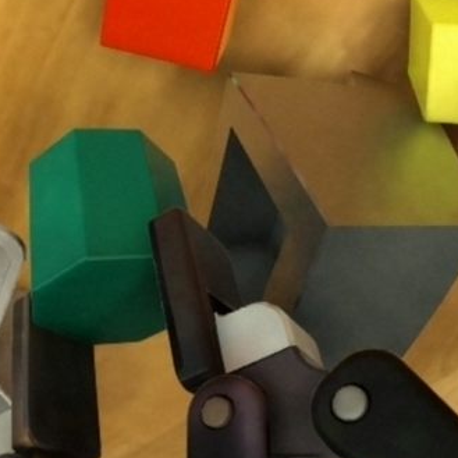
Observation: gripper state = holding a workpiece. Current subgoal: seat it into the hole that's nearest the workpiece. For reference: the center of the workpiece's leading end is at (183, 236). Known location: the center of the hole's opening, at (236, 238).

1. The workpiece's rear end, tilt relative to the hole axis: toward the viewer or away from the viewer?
Toward
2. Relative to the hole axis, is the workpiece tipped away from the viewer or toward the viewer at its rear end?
Toward
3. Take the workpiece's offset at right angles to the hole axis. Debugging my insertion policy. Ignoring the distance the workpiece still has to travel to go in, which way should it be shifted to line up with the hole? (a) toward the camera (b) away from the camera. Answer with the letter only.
a
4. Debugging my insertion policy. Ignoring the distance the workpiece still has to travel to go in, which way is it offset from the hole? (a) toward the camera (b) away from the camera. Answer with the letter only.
b
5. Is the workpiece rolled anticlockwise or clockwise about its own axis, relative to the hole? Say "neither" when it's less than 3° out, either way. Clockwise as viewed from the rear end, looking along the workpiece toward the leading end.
Clockwise
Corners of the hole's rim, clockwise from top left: (230, 125), (288, 228), (238, 355), (202, 245)
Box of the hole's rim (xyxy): [202, 125, 288, 355]
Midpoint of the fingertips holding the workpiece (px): (116, 272)
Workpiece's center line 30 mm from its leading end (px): (60, 240)
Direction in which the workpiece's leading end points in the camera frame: [0.97, -0.02, 0.24]
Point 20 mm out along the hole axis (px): (157, 239)
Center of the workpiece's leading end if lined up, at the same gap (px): (185, 239)
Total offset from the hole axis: 2.1 mm
